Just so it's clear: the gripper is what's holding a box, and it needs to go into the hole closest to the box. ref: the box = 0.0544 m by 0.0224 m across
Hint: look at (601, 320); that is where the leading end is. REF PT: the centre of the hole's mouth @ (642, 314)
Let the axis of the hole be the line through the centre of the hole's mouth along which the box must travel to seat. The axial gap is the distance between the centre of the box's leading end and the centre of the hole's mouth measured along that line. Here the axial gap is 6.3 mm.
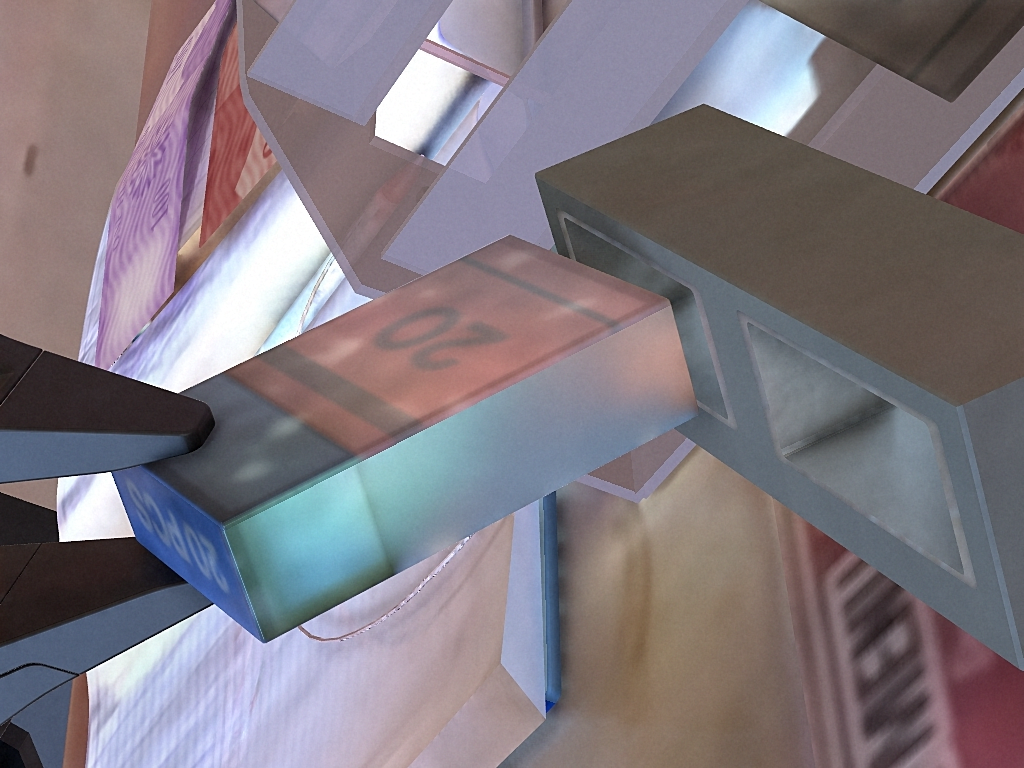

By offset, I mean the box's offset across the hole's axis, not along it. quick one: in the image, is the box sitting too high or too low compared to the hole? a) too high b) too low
a

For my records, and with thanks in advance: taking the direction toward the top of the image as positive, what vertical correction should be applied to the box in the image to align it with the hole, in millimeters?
-1.8 mm

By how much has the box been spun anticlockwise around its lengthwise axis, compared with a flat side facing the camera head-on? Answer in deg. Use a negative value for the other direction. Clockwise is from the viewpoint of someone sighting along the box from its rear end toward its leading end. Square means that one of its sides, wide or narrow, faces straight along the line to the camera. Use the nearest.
-26

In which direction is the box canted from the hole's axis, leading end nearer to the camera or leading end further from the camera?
further

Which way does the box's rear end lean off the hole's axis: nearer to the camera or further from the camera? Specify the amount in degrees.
8 degrees nearer

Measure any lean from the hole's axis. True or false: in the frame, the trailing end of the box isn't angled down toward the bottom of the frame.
False

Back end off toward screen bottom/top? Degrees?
Toward screen bottom, 3°

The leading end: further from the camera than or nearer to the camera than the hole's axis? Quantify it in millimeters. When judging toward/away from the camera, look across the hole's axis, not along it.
3.9 mm further

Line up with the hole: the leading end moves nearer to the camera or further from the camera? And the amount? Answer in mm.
3.9 mm nearer

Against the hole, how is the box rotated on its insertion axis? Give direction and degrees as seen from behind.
Clockwise 2°

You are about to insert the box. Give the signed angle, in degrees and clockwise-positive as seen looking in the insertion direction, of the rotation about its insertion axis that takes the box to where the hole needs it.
-2°

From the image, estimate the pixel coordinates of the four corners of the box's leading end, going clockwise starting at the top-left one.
(508, 232), (670, 298), (701, 416), (539, 340)

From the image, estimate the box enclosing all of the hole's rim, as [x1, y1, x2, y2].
[562, 216, 729, 421]

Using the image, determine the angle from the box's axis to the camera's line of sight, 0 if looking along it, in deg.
66

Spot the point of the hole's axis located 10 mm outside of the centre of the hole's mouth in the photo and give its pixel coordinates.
(591, 335)

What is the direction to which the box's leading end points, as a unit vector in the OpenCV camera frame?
[0.83, -0.42, 0.36]

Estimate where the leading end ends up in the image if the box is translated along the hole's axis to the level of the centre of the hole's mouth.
(632, 307)

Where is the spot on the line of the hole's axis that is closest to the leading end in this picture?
(610, 327)

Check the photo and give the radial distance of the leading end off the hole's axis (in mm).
4.3
